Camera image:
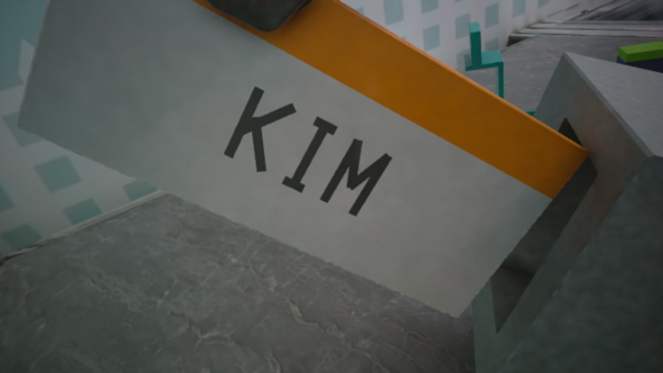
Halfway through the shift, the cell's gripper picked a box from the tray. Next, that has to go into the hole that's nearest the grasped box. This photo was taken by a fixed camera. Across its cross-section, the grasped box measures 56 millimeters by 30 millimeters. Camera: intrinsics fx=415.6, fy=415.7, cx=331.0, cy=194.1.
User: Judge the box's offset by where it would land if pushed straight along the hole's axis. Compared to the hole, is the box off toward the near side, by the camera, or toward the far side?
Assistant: Toward the near side, 4.4 mm.
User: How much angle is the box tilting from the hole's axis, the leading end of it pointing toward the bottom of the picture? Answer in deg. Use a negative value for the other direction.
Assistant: 11
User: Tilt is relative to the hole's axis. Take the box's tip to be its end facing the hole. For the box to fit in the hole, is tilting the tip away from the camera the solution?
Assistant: No
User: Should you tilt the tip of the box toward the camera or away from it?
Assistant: toward
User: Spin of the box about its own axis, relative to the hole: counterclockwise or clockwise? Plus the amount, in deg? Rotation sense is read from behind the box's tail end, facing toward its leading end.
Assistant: counterclockwise, 15 degrees
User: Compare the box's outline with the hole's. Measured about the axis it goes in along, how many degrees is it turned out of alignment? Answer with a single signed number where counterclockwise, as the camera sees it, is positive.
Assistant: +15 degrees
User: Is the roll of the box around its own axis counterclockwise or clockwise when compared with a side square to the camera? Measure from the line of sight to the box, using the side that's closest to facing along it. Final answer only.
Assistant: clockwise
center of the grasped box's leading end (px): [496, 218]
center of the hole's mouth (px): [530, 228]
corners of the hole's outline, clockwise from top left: [565, 116], [598, 173], [496, 335], [488, 262]
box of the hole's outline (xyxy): [488, 116, 598, 335]
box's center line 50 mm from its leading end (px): [349, 142]
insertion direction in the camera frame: [0.96, 0.26, -0.11]
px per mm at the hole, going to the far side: 1.2
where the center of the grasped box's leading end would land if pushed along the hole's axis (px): [536, 228]
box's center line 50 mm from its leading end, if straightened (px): [333, 174]
